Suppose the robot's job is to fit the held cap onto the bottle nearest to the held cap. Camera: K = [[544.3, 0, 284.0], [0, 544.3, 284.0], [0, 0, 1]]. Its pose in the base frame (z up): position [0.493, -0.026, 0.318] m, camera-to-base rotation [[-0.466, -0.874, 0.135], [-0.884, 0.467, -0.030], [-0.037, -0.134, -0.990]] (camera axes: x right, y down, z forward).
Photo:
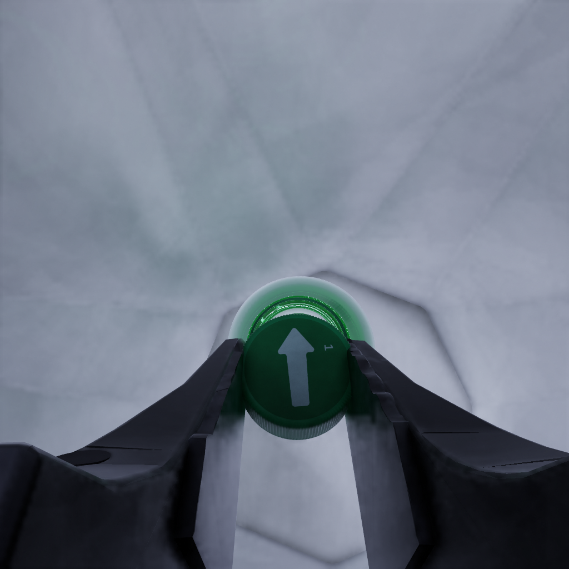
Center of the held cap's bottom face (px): (296, 382)
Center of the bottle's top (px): (297, 346)
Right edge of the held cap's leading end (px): (353, 383)
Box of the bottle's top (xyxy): [253, 302, 342, 391]
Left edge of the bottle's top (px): (253, 346)
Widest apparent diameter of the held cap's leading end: 114 px
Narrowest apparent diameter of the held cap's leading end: 109 px
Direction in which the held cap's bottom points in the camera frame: [0.00, 0.47, 0.88]
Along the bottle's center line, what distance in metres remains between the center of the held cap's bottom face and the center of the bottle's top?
Hard to tell from nearly end-on: roughly 0.0000 to 0.0160 m. A look from the side would help.
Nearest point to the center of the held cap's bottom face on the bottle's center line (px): (297, 346)
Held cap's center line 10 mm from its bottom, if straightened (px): (296, 384)
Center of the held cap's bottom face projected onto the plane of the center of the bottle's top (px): (297, 381)
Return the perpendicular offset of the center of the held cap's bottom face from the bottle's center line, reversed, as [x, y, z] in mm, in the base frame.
[8.3, -4.7, 0.0]
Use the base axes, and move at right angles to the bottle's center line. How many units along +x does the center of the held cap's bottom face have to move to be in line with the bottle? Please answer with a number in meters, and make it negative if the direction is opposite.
0.0083
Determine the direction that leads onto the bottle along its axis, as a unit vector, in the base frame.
[0.00, 0.00, -1.00]
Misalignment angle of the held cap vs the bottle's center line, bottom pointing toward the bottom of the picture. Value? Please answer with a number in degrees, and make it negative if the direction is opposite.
20.1
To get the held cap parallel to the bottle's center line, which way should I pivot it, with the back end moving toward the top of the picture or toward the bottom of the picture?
Down
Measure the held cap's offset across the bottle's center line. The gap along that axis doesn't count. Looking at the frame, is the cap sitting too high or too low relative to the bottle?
Too low
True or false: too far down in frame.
True
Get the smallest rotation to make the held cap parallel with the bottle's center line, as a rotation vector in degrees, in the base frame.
[-11, -17, 0]
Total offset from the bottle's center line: 0.0096 m
